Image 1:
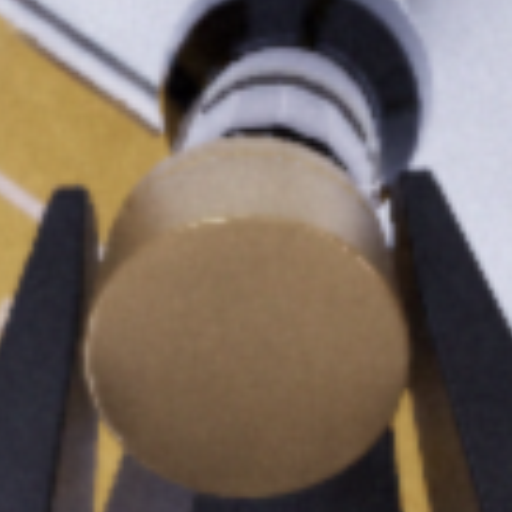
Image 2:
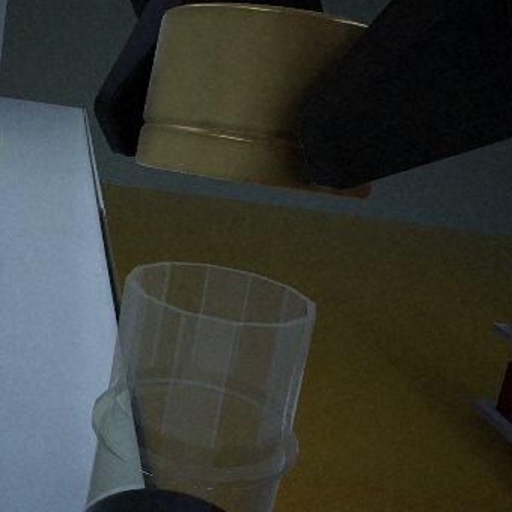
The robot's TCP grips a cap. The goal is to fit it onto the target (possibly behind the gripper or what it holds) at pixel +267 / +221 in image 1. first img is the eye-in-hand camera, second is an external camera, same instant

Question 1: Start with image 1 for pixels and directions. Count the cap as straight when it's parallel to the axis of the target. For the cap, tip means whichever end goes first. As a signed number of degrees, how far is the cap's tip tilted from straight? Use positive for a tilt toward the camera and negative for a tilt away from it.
+4°
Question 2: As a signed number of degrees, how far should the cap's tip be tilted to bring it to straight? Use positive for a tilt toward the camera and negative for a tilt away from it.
-4°
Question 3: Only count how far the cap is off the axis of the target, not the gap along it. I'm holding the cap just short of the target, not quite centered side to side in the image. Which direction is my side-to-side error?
Leftward.
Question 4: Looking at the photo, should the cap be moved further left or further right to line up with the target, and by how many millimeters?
Further right, 1.5 mm
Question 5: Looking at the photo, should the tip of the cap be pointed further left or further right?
It should be pointed further right.
